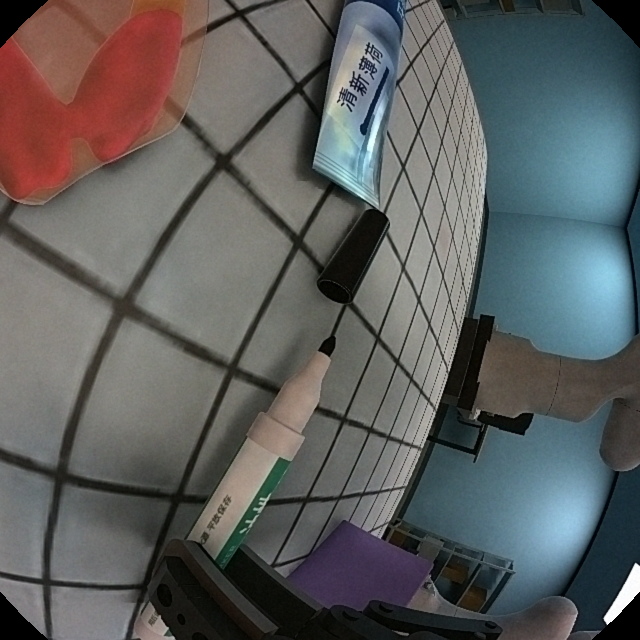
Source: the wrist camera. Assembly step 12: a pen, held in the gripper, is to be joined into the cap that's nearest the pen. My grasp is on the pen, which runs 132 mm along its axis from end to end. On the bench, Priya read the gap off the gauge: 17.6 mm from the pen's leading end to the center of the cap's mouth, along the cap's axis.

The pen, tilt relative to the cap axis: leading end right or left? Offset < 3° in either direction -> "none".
none
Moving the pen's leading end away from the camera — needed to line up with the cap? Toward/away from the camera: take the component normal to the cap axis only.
Yes
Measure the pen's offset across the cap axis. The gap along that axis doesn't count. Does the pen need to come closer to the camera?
No.
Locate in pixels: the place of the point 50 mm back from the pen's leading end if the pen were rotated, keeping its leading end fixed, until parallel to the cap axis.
[253, 478]
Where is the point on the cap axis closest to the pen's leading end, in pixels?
[310, 331]
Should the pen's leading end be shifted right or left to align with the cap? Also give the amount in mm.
Left, 7 mm
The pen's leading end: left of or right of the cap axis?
Right
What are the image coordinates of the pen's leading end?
[333, 336]
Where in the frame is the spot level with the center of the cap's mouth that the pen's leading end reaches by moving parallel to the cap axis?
[356, 293]
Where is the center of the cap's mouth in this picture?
[334, 291]
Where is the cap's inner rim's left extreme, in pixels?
[319, 283]
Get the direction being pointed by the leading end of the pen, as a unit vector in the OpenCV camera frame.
[0.48, -0.80, 0.35]
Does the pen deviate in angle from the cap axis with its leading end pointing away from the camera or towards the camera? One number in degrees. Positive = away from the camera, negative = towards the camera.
-1
